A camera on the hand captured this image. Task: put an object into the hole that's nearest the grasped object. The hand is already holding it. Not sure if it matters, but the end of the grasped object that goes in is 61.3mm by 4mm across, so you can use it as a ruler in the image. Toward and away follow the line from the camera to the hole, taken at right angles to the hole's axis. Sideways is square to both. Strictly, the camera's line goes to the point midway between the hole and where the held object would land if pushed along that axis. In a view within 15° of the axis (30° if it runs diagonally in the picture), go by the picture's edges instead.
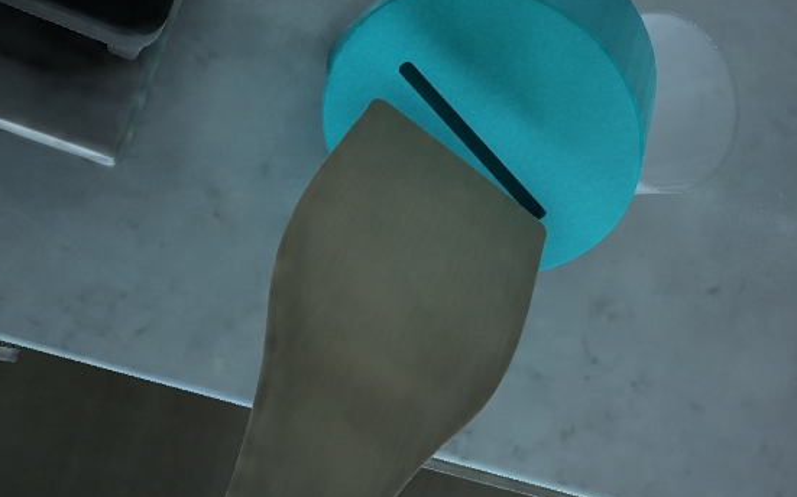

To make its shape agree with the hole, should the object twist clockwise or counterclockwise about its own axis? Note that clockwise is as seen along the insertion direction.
clockwise

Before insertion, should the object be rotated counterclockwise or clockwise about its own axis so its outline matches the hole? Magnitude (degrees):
clockwise, 10°

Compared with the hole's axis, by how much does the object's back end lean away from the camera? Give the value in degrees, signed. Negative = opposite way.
0

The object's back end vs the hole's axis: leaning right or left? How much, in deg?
right, 1°

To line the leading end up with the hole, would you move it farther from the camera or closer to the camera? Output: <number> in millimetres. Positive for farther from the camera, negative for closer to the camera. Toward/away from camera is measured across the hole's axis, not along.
4.9

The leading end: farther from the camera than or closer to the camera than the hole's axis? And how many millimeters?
closer, 4.9 mm
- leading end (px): [463, 162]
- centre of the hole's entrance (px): [473, 142]
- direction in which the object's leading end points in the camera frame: [0.30, -0.54, 0.79]
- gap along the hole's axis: 19.8 mm
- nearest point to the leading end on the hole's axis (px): [456, 176]
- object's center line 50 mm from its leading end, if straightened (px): [407, 268]
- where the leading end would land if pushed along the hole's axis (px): [480, 130]
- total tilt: 1°
